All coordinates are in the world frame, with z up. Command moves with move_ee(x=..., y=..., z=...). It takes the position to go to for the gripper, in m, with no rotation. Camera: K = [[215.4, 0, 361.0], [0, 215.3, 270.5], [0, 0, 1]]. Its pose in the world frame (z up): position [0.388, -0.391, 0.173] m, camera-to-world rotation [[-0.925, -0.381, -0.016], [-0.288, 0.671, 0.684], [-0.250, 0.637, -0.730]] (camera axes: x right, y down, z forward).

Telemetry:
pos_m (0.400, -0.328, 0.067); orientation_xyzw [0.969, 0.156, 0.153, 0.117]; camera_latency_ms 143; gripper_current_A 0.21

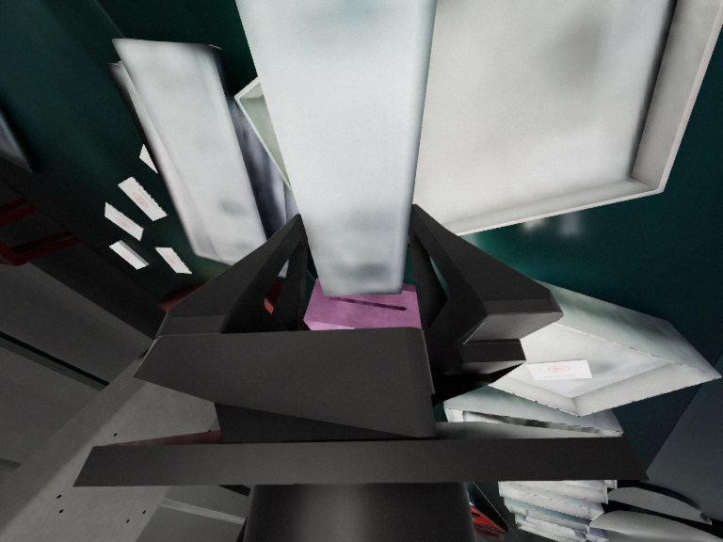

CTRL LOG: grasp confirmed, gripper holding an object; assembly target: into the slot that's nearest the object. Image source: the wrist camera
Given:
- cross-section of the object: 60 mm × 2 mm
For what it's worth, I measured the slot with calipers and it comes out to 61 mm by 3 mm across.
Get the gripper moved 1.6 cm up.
move_ee(x=0.400, y=-0.328, z=0.083)
